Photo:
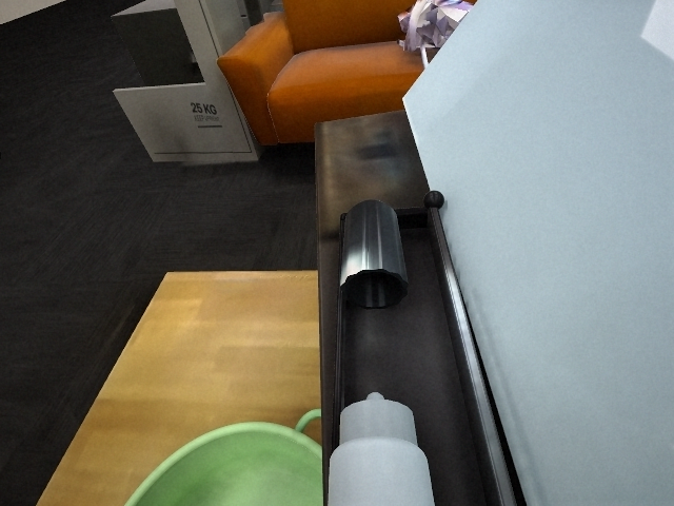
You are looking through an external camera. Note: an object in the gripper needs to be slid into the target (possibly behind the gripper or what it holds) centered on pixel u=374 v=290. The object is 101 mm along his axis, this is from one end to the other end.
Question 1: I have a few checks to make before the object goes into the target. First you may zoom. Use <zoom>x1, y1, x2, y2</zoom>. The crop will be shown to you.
<zoom>210, 170, 530, 490</zoom>
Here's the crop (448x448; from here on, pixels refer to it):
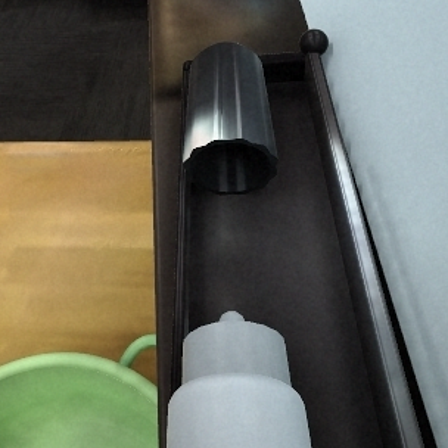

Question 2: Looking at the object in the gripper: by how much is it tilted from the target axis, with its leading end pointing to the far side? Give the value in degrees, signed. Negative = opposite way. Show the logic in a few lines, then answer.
If it were straight, the object would be seen about 69° from end-on
It's seen about 61° from end-on
Its back end leans 69 - 61 = 8° to the near side, so its leading end points to the far side
Answer: +8

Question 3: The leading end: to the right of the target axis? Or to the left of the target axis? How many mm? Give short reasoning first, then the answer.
Leading end at (231, 312), target at (230, 168)
Gap along the axis ≈ 29.0 mm
Pushed straight in, it lands at (225, 159)
Its miss has a component of 4.3 px left
Scale that way ≈ 5.22 px/mm
Offset = 4.3 / 5.22 = 0.8 mm
Answer: 0.8 mm left

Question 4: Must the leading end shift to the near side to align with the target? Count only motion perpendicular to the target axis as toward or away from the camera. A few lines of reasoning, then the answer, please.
Leading end at (231, 312), target at (230, 168)
Gap along the axis ≈ 29.0 mm
Pushed straight in, it lands at (225, 159)
Its miss has a component of 9.5 px to the near side
Scale that way ≈ 3.18 px/mm
Offset = 9.5 / 3.18 = 3.0 mm
Answer: No

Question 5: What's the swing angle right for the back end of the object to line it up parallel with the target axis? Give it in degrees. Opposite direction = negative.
-1
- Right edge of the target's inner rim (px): (271, 167)
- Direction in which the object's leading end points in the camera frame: [0.03, -0.63, 0.77]
